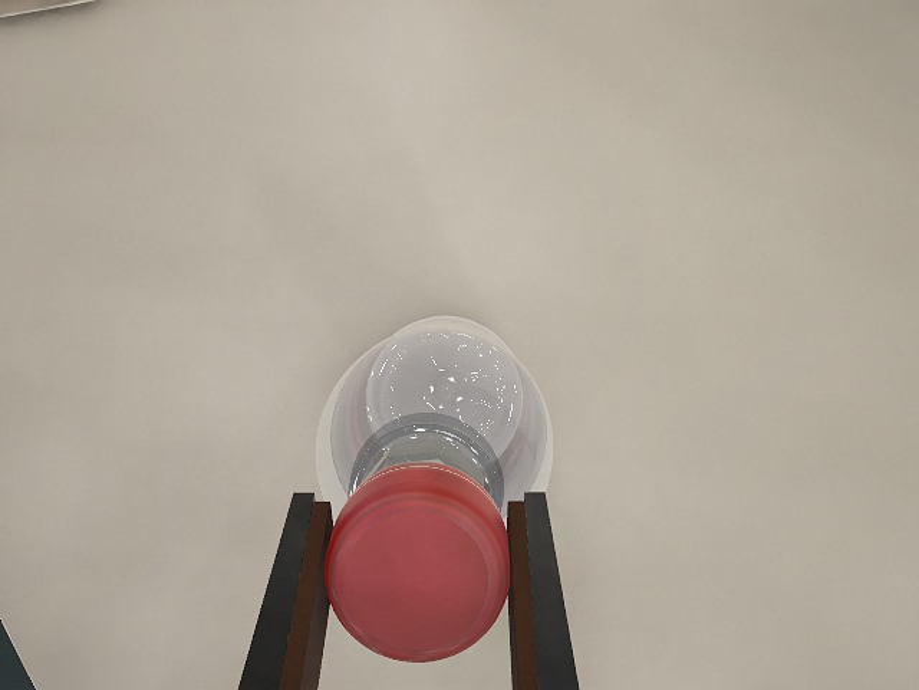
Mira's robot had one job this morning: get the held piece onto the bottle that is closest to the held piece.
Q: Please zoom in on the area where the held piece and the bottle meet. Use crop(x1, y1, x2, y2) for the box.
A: crop(270, 350, 610, 690)
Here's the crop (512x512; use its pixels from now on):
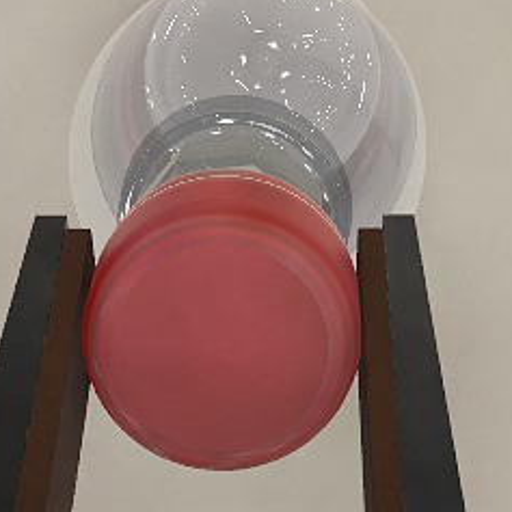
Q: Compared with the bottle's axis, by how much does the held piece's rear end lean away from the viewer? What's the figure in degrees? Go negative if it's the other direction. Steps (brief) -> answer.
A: Leading end at (227, 291)
10 mm back along its center line: (223, 321)
If it were straight, that would be at (222, 315)
The difference has a component of 5.9 px away from the viewer
At about 8.42 px/mm, that's 5.9 / 8.42 = 0.7 mm
Its rear end leans asin(0.7 / 10) = 4° that way, so its leading end points toward the viewer
Answer: 4
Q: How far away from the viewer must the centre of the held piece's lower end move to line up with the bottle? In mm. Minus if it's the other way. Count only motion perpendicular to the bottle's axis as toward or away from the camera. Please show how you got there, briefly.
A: Leading end at (227, 291), bottle at (227, 255)
Gap along the axis ≈ 4.6 mm
Pushed straight on, it lands at (229, 281)
Its miss has a component of 25.1 px away from the viewer
Scale that way ≈ 7.75 px/mm
Offset = 25.1 / 7.75 = 3.2 mm
Answer: -3.2
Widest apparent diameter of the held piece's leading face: 256 px
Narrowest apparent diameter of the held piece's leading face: 245 px
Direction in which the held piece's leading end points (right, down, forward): [0.00, -0.14, 0.99]
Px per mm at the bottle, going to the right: 7.9
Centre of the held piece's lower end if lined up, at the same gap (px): (225, 264)
